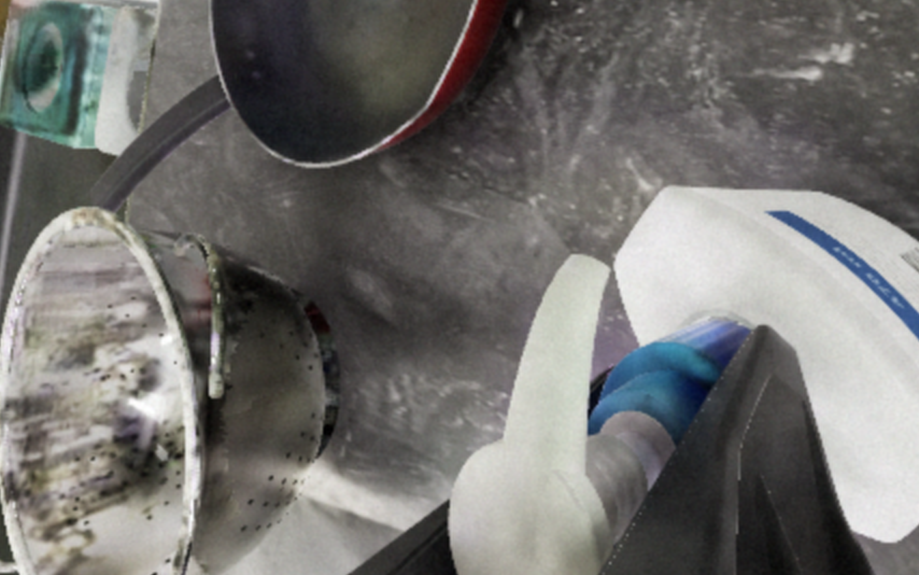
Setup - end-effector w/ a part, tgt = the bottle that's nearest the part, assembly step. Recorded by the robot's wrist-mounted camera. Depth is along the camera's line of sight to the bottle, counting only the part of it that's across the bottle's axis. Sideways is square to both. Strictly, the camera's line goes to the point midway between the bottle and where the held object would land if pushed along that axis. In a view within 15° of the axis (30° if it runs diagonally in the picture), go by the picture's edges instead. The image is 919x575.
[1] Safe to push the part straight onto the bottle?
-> No. Shift the part 4.4 mm up in the image and 2.3 mm away from the camera. Then push it straight on.
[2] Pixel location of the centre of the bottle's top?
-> (718, 374)
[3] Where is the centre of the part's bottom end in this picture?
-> (723, 398)
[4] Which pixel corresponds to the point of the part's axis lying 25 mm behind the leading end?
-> (658, 442)
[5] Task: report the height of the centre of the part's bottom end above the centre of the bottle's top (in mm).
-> 7.4
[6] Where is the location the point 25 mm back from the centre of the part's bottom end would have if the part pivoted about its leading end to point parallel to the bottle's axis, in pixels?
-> (657, 440)
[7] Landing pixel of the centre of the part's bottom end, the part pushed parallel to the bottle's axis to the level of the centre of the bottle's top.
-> (738, 388)
